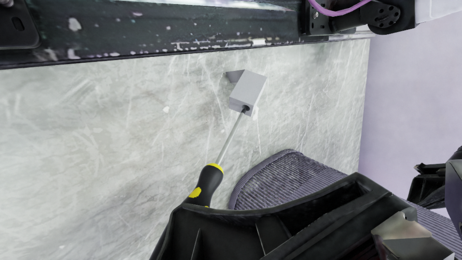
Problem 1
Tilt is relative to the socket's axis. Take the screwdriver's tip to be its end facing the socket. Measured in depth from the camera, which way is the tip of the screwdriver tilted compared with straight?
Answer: Away from the camera
